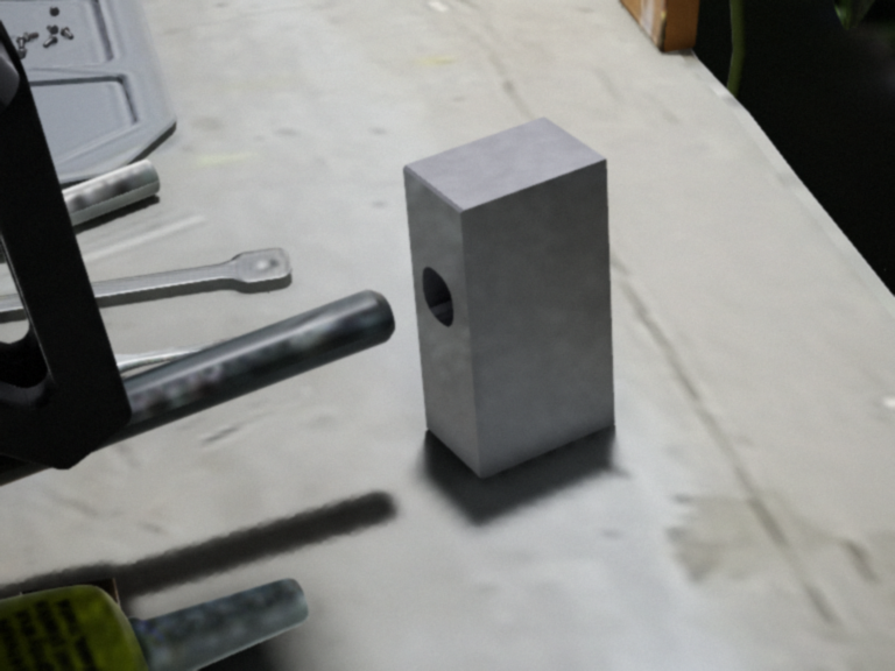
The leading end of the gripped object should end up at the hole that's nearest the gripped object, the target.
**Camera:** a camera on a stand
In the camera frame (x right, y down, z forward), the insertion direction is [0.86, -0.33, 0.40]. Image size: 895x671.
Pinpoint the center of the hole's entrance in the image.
(437, 296)
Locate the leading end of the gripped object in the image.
(388, 311)
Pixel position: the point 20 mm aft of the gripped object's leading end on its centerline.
(276, 352)
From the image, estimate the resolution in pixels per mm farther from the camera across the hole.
2.4
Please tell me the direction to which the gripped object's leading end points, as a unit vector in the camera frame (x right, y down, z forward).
[0.91, -0.34, 0.24]
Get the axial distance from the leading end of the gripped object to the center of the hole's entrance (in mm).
10
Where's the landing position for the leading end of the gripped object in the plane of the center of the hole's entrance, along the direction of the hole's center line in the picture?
(437, 292)
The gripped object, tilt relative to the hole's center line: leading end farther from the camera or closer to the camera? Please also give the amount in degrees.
10° closer
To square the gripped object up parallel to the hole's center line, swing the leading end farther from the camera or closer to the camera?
Farther
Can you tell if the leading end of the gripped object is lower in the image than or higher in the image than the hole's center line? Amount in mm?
1 mm higher
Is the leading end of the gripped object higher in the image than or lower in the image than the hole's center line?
Higher
